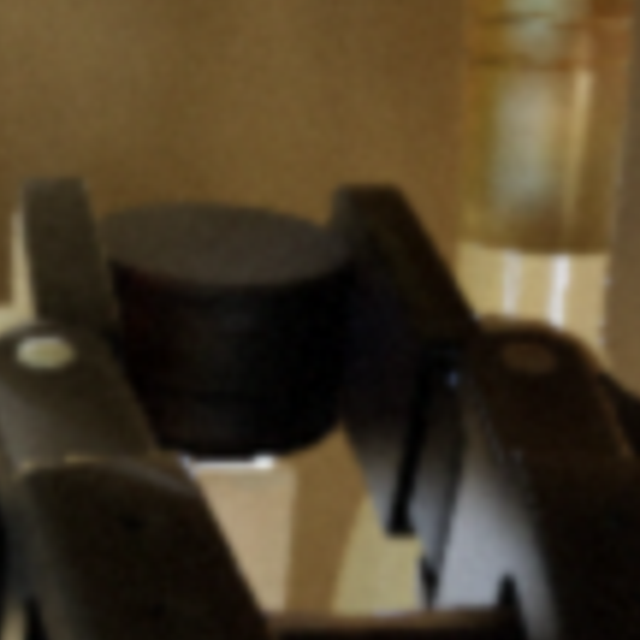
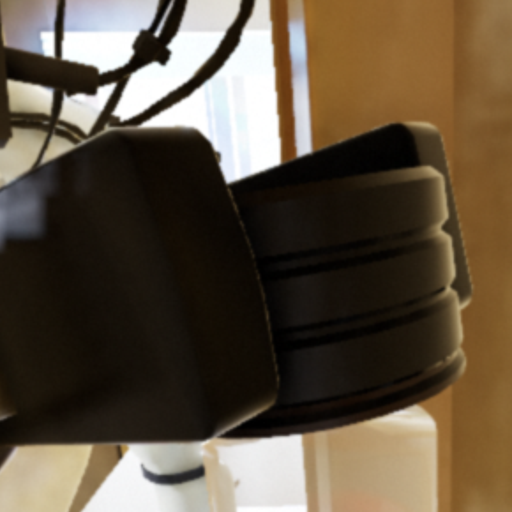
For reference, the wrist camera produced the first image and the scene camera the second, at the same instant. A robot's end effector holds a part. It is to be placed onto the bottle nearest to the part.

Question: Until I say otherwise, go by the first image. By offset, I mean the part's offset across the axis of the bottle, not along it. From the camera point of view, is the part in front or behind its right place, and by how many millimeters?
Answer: Behind, 2.4 mm

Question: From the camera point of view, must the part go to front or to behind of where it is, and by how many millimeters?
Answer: To front, 2.4 mm

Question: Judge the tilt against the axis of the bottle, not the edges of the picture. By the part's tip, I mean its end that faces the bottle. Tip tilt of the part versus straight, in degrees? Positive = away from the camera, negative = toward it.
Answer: +7.8°

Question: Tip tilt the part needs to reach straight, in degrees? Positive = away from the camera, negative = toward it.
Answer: -7.8°

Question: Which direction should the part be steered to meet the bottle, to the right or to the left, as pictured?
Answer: It should be steered to the left.

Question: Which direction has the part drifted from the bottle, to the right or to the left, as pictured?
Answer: It has drifted to the right.
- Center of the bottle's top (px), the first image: [180, 469]
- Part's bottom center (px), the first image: [204, 405]
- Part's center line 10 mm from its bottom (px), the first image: [211, 319]
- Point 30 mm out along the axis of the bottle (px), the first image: [193, 195]
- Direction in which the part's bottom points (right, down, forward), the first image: [-0.02, 0.95, 0.32]
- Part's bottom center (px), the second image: [316, 382]
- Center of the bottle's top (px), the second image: [320, 430]
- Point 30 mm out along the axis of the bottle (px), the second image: [301, 137]
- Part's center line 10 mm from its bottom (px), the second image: [298, 284]
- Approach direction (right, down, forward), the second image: [0.04, 0.95, 0.32]
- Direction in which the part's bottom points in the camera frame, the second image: [0.15, 0.96, 0.24]
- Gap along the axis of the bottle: 6.7 mm
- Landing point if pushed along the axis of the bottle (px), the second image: [320, 443]
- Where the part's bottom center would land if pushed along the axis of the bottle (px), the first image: [201, 463]
